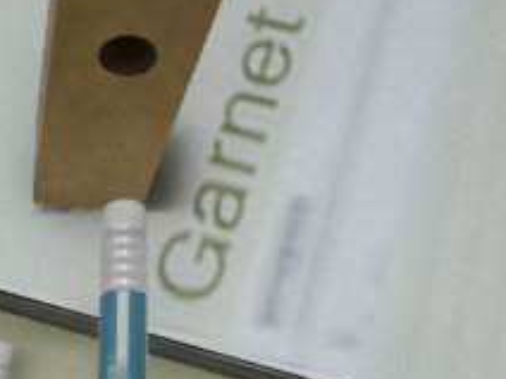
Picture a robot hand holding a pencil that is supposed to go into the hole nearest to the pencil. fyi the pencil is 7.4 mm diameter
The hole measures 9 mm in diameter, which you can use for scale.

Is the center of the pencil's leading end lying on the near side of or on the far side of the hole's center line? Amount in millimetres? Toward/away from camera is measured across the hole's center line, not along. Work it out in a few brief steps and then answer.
Leading end at (125, 207), hole at (127, 56)
Gap along the axis ≈ 21.8 mm
Pushed straight in, it lands at (126, 84)
Its miss has a component of 28.3 px to the far side
Scale that way ≈ 4.29 px/mm
Offset = 28.3 / 4.29 = 6.6 mm
Answer: 6.6 mm to the far side
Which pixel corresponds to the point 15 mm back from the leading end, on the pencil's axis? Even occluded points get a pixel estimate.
(123, 297)
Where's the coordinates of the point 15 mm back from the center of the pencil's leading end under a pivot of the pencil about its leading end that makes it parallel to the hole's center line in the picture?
(123, 297)
